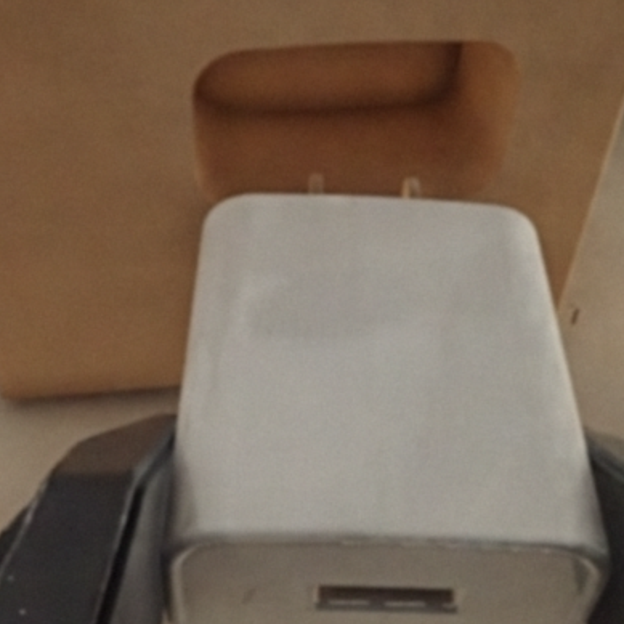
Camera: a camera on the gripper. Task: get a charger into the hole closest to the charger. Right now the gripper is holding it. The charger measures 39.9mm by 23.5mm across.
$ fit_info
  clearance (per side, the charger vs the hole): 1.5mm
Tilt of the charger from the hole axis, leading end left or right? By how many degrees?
Right, 8°
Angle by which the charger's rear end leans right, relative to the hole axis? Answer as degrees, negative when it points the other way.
-8
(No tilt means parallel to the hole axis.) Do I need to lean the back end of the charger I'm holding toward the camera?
No.
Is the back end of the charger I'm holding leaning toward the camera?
Yes.
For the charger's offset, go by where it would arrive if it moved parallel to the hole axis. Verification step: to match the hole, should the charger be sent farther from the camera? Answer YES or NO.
NO
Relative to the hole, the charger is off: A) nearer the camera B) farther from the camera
B
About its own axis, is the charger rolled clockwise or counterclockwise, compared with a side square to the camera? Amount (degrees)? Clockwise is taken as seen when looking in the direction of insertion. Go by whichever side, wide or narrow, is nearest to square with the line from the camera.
Clockwise, 7°
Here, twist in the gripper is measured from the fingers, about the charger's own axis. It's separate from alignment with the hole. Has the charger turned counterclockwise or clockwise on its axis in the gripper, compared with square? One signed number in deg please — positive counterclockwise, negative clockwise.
0
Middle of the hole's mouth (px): (356, 131)
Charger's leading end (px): (362, 187)
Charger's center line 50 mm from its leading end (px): (376, 502)
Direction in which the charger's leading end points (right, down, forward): [0.00, -0.72, 0.70]
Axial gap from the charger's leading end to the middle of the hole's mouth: 2.8 mm
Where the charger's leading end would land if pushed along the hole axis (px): (358, 174)
